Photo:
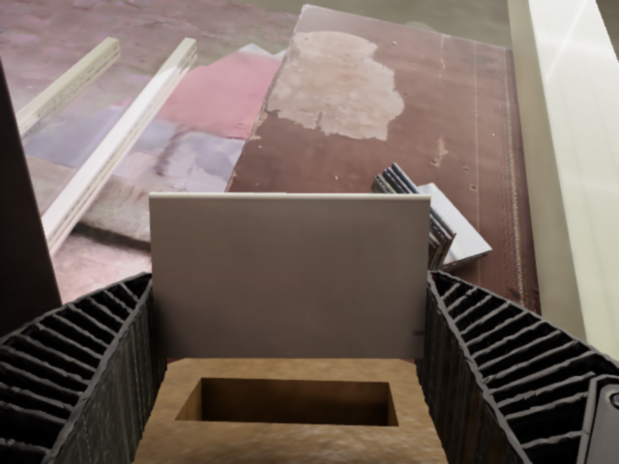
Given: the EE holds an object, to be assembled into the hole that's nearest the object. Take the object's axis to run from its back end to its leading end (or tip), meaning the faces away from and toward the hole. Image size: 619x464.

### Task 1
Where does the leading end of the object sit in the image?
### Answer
(290,335)
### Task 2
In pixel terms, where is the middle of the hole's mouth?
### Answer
(290,399)
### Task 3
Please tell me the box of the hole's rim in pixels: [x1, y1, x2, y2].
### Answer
[174, 377, 399, 426]
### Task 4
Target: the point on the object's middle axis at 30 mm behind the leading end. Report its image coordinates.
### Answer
(291,211)
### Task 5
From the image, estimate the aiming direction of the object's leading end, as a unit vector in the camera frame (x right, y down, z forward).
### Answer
[-0.01, 0.98, 0.18]
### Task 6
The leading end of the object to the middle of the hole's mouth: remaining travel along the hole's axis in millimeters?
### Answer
27.9 mm
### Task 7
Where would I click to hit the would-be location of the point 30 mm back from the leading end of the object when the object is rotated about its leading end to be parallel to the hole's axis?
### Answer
(291,210)
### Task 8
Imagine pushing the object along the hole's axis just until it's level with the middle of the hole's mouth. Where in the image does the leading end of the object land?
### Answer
(290,445)
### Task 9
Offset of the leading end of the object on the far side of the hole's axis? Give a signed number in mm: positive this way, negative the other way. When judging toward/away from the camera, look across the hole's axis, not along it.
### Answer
-27.9
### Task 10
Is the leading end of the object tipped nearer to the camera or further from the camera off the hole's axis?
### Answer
Further
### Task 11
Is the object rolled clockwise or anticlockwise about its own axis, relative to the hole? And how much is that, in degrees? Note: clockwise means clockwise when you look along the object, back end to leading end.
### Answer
Anticlockwise, 4°
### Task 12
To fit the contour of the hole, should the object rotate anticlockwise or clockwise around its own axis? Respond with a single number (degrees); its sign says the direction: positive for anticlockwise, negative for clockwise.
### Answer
-4
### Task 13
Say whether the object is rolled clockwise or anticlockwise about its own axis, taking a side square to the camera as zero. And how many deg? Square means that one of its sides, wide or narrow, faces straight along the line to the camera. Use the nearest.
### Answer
Clockwise, 1°
